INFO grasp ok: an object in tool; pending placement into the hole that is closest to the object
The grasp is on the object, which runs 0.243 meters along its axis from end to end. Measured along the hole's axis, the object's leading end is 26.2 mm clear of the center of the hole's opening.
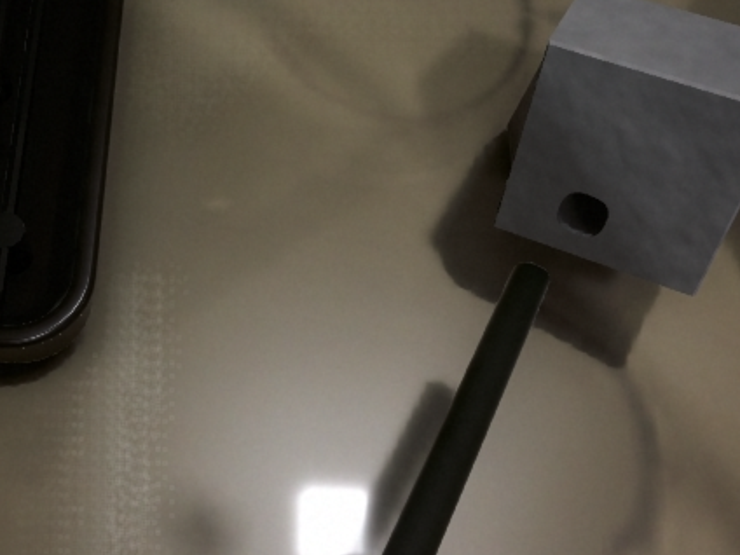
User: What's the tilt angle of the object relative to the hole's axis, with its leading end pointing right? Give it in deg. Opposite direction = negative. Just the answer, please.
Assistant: -1
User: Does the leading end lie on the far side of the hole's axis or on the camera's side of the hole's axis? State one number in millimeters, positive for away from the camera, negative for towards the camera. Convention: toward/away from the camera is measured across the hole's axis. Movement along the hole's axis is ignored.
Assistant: -0.2
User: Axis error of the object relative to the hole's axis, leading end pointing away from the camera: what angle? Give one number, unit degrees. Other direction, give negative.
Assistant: -3
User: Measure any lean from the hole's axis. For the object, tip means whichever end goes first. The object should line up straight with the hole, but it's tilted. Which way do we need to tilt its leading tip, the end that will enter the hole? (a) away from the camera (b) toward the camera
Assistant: a
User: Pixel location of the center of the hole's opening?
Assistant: x=582, y=214
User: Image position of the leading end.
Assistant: x=531, y=274
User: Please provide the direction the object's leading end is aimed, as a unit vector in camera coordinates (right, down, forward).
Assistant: [0.42, -0.64, 0.64]
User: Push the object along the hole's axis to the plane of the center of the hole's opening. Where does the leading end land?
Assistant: x=564, y=206
